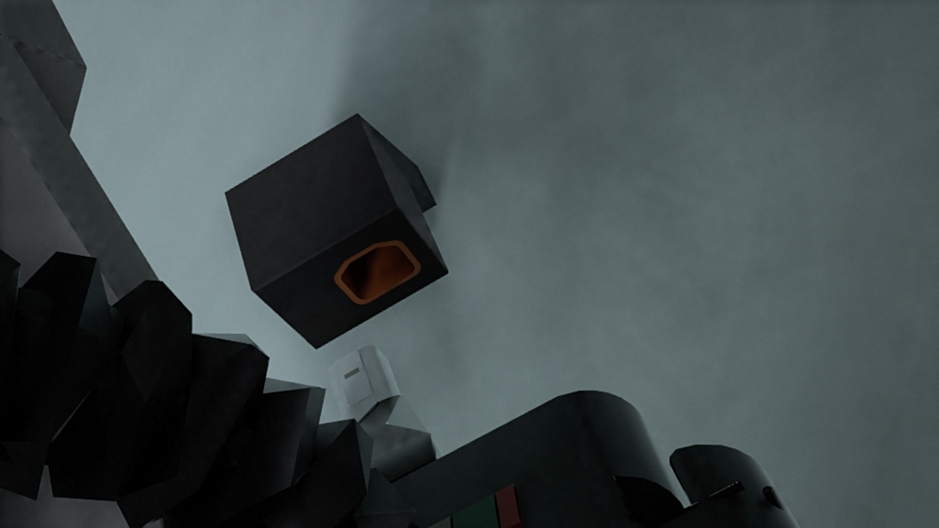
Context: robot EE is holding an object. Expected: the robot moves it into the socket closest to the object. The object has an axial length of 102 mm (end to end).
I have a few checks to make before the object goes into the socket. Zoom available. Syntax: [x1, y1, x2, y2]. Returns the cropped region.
[240, 190, 480, 430]
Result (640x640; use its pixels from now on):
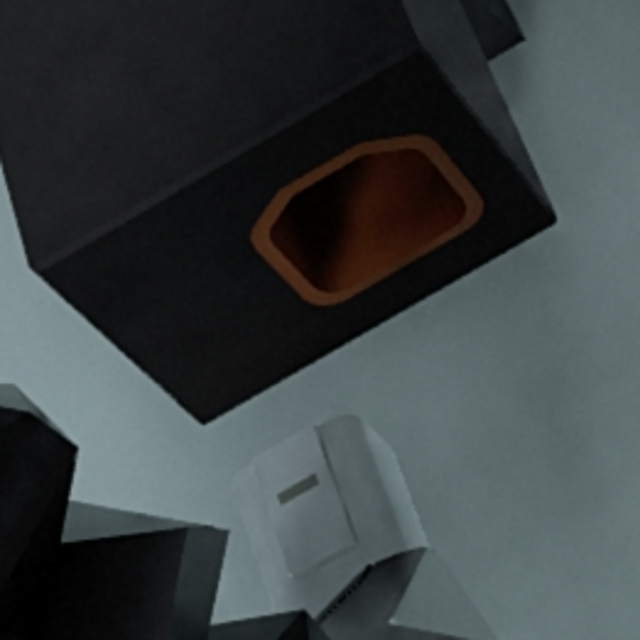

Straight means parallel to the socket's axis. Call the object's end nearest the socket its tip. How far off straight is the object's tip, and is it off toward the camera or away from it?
3°, toward the camera

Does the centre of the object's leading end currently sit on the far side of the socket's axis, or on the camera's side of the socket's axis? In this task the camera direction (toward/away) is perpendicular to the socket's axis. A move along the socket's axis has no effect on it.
Far side

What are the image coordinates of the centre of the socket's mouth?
[369, 221]

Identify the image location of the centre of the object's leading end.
[313, 467]

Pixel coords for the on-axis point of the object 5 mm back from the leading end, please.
[334, 526]

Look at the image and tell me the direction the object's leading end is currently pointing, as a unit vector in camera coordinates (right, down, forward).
[-0.34, -0.73, 0.60]

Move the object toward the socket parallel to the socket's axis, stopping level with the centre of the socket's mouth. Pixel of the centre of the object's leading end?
[285, 385]
